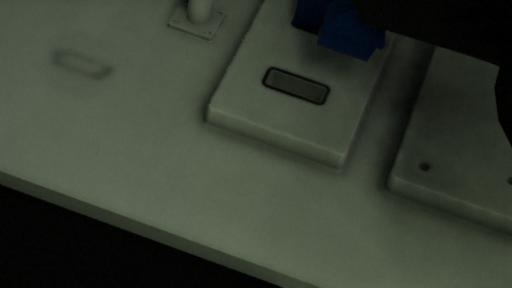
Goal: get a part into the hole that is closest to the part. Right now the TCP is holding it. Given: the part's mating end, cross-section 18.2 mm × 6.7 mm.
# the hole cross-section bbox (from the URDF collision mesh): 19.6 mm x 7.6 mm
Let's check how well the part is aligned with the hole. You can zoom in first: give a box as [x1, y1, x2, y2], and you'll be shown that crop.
[230, 0, 460, 230]
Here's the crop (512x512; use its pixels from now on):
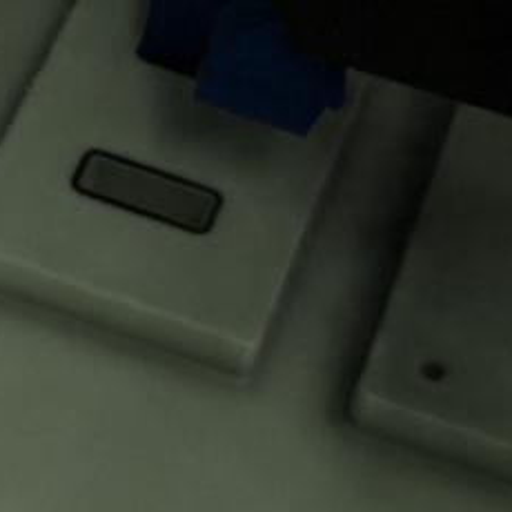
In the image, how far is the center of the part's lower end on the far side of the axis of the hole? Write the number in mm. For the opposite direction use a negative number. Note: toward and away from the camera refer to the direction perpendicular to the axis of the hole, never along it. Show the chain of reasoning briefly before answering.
Leading end at (251, 102), hole at (147, 191)
Gap along the axis ≈ 24.8 mm
Pushed straight in, it lands at (217, 220)
Its miss has a component of 10.2 px toward the camera
Scale that way ≈ 4.27 px/mm
Offset = 10.2 / 4.27 = 2.4 mm
Answer: -2.4
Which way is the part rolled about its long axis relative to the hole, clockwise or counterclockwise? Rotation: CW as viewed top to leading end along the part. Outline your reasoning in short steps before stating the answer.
Across its leading end, its midline runs from (195, 82) to (306, 121)
Matched to the hole, that would run from (197, 73) to (304, 130)
So it's rolled about 12° counterclockwise
Answer: Counterclockwise
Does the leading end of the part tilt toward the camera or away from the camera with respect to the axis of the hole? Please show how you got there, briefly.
If it were straight, the part would be seen about 51° from end-on
It's seen about 44° from end-on
Its top leans 51 - 44 = 7° toward the camera, so its leading end points away from the camera
Answer: Away
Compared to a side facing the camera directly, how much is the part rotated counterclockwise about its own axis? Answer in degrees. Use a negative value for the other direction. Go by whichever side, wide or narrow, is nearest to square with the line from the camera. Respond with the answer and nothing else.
19
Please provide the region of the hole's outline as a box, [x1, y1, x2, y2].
[81, 156, 212, 226]
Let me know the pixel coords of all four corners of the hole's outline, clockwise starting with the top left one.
(95, 156), (212, 196), (199, 226), (81, 185)
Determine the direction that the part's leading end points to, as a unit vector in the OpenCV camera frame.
[-0.33, 0.53, 0.78]
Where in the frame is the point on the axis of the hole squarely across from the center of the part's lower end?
(178, 71)
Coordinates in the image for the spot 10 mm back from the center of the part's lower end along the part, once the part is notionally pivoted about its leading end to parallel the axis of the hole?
(265, 51)
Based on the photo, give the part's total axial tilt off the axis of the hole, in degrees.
14
